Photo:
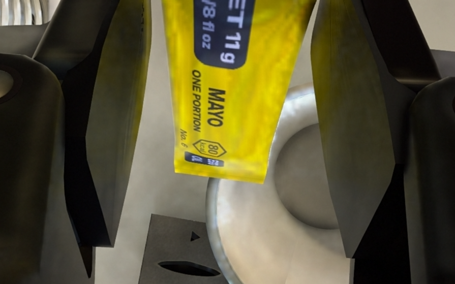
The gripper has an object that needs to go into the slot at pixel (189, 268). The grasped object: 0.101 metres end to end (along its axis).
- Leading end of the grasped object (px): [219, 177]
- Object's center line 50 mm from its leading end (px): [227, 96]
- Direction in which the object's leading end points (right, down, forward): [-0.03, 0.41, 0.91]
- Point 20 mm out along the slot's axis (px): [192, 264]
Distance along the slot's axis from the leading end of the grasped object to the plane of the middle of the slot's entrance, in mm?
Unclear when looking along the axis: probably 76 to 101 mm. A side view would settle it.
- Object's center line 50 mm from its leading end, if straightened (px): [247, 120]
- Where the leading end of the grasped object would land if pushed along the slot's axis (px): [197, 221]
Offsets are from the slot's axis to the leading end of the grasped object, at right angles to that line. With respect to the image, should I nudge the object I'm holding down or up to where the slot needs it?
down
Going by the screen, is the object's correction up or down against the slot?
The correction is down on the screen.
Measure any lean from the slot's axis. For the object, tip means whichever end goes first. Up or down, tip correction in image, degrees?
Up 7°
